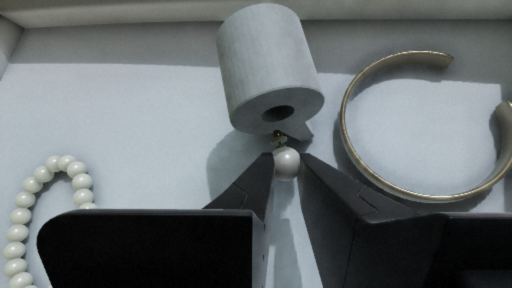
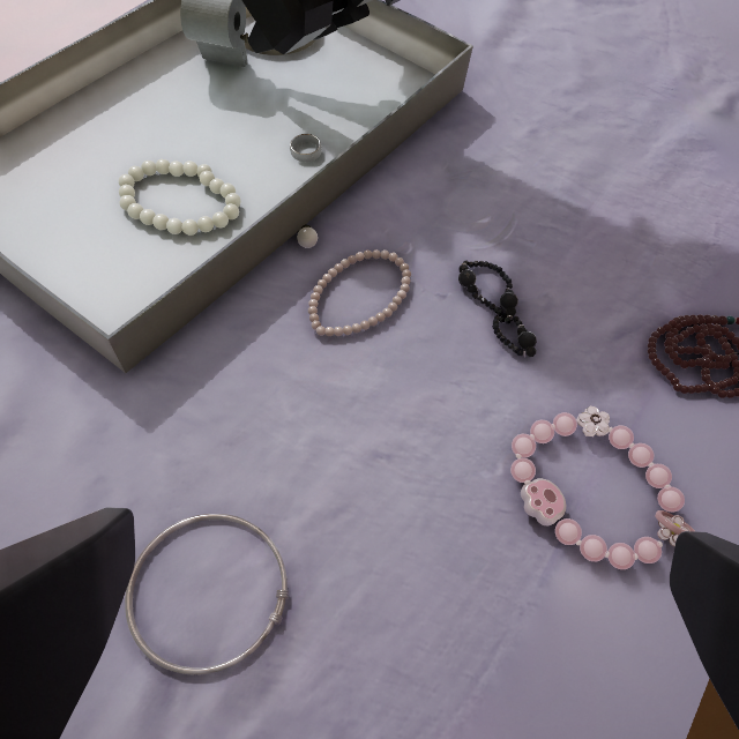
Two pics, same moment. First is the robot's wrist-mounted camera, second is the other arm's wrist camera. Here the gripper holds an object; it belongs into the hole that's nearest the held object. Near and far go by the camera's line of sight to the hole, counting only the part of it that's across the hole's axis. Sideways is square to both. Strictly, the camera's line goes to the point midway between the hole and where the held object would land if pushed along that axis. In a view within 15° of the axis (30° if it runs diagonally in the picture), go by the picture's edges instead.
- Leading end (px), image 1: [276, 130]
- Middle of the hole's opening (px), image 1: [277, 114]
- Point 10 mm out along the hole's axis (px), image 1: [283, 138]
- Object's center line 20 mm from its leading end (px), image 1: [289, 178]
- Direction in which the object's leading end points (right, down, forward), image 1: [-0.23, -0.93, 0.30]
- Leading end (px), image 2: [240, 36]
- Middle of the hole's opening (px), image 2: [237, 21]
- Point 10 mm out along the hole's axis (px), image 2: [250, 23]
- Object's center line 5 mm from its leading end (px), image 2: [246, 38]
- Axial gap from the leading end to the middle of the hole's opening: 2.3 mm
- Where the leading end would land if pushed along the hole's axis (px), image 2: [237, 35]
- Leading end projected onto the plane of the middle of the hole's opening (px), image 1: [274, 125]
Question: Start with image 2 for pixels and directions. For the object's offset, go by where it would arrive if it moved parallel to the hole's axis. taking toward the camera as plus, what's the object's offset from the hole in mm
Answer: -2.5 mm
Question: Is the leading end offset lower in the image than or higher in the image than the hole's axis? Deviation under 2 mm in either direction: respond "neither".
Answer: Lower
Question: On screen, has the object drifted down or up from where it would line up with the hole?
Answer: Down
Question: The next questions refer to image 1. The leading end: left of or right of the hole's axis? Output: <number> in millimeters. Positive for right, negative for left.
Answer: -2.1
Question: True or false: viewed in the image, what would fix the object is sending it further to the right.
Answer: True
